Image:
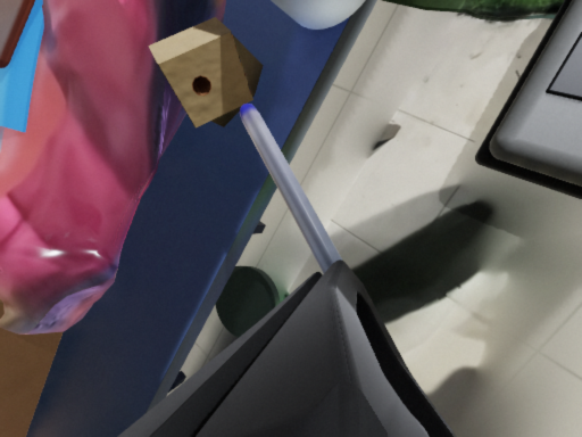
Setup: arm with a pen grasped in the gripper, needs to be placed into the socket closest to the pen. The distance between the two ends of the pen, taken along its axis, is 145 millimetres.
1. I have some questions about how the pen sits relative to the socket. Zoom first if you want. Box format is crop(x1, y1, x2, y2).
crop(150, 40, 290, 180)
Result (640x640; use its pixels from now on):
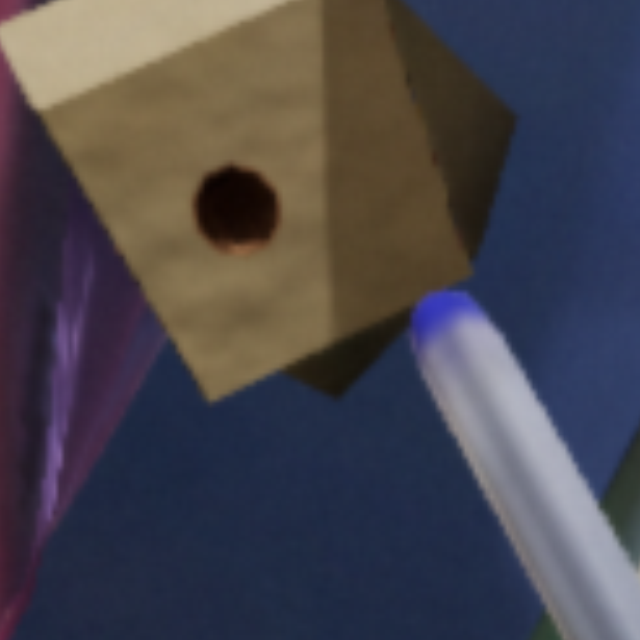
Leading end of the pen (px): (438, 311)
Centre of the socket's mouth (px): (237, 211)
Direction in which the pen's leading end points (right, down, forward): [-0.46, -0.85, 0.25]
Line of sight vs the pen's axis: 51.0°
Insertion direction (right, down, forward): [-0.47, -0.70, 0.54]
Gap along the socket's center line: 35.3 mm
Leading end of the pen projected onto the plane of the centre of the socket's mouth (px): (325, 172)
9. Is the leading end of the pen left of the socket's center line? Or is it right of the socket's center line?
Right
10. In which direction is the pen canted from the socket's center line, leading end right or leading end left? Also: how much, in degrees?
Left, 0.7°
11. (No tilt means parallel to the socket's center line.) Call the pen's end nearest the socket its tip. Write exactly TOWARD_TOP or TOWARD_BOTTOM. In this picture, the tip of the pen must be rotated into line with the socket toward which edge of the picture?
TOWARD_BOTTOM
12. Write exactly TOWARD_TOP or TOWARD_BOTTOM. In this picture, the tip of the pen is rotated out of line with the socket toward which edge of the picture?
TOWARD_TOP
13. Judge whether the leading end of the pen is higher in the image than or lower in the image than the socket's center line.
Higher
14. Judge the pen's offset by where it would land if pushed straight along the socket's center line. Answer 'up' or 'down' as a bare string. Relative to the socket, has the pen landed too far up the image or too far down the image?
up
